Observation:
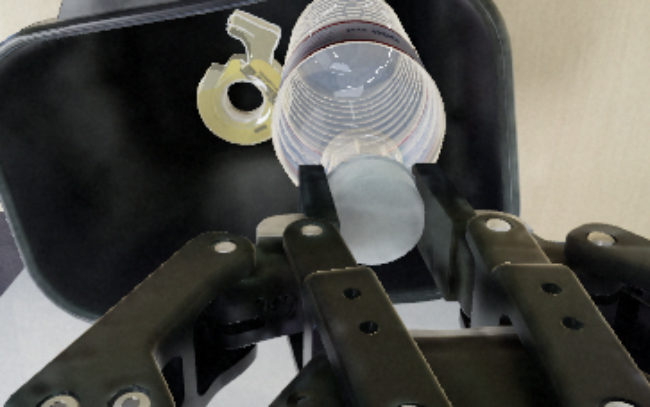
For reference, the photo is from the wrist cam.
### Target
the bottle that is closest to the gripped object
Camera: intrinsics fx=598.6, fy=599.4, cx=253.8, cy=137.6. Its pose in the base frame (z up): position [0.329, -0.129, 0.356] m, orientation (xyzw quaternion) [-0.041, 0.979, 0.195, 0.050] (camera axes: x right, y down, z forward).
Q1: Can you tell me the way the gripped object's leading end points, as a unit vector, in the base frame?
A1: [0.11, 0.03, -0.99]
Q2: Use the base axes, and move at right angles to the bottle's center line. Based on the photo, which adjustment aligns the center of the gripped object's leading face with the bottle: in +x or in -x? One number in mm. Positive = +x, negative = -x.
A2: 0.5
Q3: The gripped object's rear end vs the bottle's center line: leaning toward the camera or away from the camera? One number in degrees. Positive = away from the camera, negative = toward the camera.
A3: 0
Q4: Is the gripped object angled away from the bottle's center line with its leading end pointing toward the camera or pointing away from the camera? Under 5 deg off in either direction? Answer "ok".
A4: ok
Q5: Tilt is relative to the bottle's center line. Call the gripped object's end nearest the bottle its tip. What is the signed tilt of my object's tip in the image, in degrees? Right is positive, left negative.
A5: -7°
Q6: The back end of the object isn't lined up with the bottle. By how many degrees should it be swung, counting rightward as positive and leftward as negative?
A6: -7°
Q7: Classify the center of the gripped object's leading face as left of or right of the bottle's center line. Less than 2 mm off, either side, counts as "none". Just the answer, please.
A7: none
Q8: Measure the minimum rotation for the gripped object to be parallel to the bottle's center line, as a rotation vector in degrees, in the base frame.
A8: [-2, 6, 0]
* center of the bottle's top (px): (363, 184)
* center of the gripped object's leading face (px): (367, 201)
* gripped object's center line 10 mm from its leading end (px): (374, 218)
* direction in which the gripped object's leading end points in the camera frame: [0.00, -0.36, 0.93]
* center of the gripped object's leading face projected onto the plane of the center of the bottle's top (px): (365, 183)
